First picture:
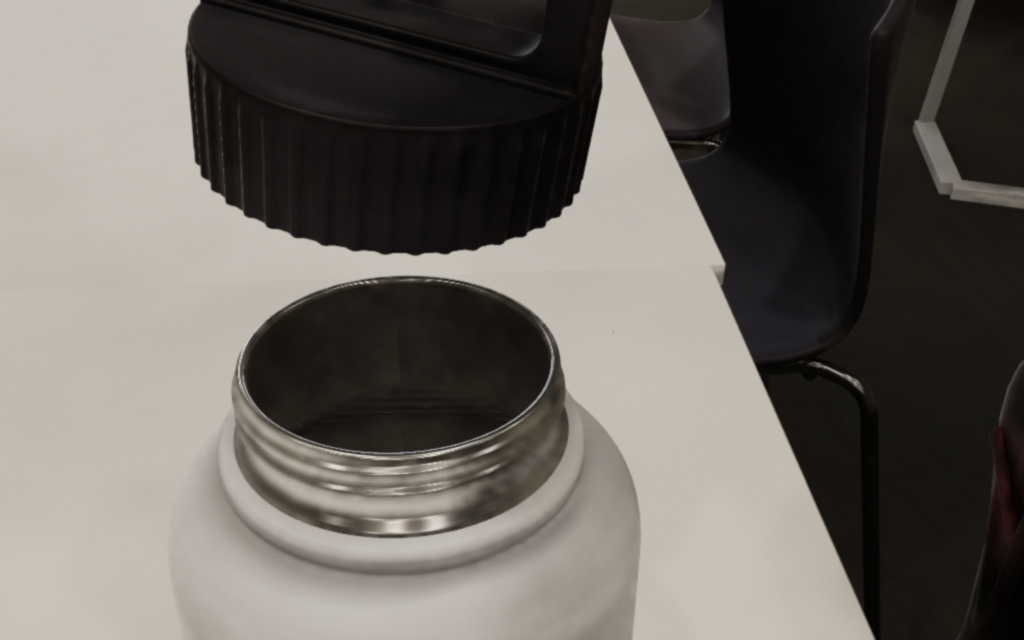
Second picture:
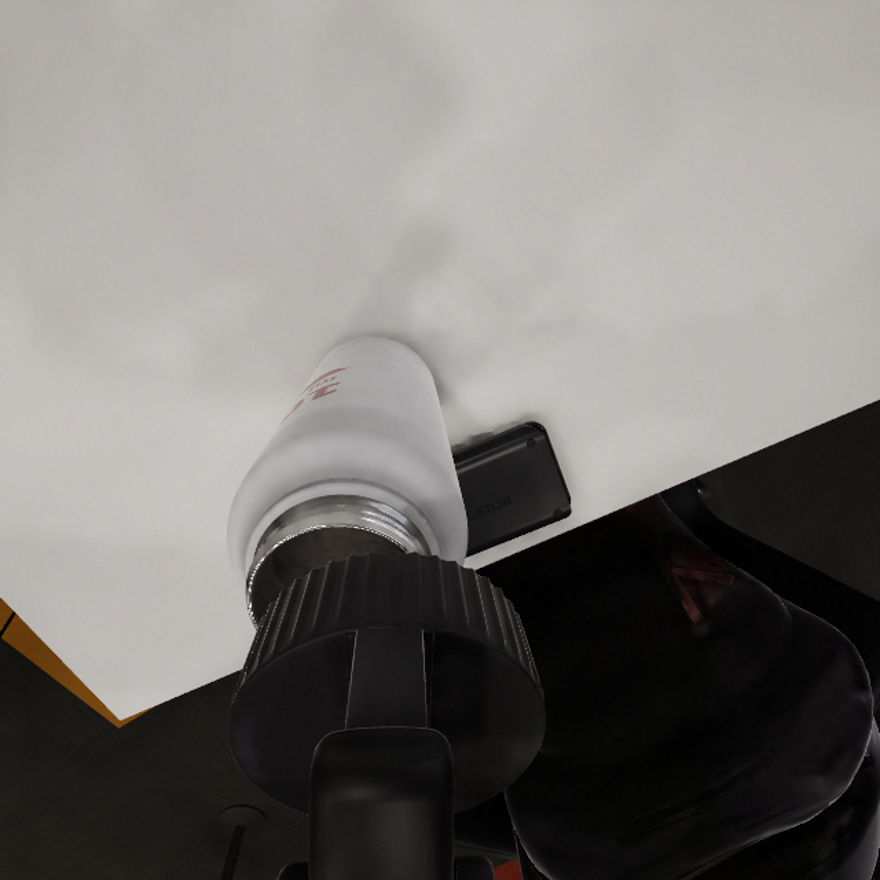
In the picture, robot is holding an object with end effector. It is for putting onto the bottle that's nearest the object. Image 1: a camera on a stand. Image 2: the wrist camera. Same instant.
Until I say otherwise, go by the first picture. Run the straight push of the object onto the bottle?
No. Swing the object's tail end 6 degrees left and 3 degrees away from the camera, pivoting on its leading end. Move the object 18.6 mm toward the camera. Then slide it straight on.
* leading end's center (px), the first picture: (392, 152)
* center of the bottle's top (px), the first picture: (399, 355)
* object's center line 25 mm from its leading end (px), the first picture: (400, 17)
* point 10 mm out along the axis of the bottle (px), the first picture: (397, 308)
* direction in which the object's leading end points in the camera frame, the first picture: [-0.11, 0.81, 0.57]
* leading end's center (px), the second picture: (392, 654)
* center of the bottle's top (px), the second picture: (339, 603)
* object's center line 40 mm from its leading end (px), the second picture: (388, 833)
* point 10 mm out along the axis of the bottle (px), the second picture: (336, 625)
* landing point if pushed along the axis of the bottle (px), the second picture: (393, 581)
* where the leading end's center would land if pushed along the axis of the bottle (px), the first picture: (399, 301)

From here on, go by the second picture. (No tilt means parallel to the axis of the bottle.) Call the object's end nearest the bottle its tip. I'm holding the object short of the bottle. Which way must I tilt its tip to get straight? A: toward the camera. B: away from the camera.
B

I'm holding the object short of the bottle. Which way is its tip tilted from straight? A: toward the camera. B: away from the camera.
A
